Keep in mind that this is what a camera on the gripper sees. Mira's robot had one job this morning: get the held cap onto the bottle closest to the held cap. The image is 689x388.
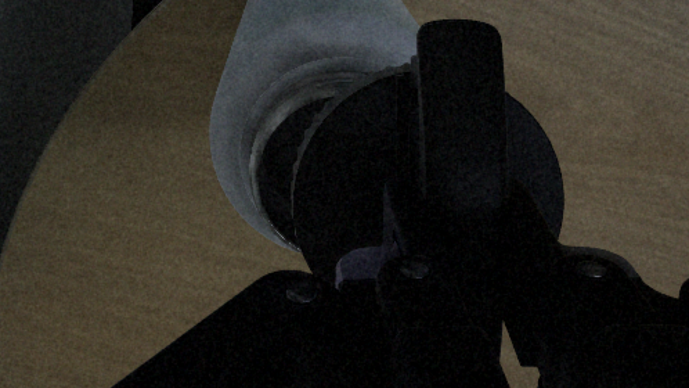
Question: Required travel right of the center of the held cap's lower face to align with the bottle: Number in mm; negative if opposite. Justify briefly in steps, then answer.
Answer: Leading end at (416, 187), bottle at (344, 180)
Gap along the axis ≈ 23.8 mm
Pushed straight on, it lands at (405, 156)
Its miss has a component of 65.1 px right
Scale that way ≈ 3.29 px/mm
Offset = 65.1 / 3.29 = 19.8 mm
Answer: -19.8
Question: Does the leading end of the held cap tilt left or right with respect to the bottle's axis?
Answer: Left
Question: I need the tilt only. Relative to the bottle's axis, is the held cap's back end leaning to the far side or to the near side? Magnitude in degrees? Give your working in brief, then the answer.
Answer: If it were straight, the held cap would be seen about 25° from end-on
It's seen about 15° from end-on
Its back end leans 25 - 15 = 10° to the near side, so its leading end points to the far side
Answer: 10 degrees to the near side
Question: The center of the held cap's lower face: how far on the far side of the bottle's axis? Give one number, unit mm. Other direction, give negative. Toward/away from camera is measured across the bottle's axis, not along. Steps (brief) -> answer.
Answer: Leading end at (416, 187), bottle at (344, 180)
Gap along the axis ≈ 23.8 mm
Pushed straight on, it lands at (405, 156)
Its miss has a component of 9.0 px to the near side
Scale that way ≈ 3.05 px/mm
Offset = 9.0 / 3.05 = 3.0 mm
Answer: -3.0
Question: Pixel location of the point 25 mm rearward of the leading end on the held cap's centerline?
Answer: (432, 209)
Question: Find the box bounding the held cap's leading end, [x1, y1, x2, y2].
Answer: [291, 62, 541, 308]
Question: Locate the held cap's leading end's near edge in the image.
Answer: (386, 65)
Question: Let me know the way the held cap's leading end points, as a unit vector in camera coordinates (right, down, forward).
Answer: [-0.03, -0.11, 0.99]
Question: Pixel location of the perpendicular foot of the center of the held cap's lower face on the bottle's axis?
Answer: (349, 213)
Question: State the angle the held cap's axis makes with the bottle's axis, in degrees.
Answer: 11
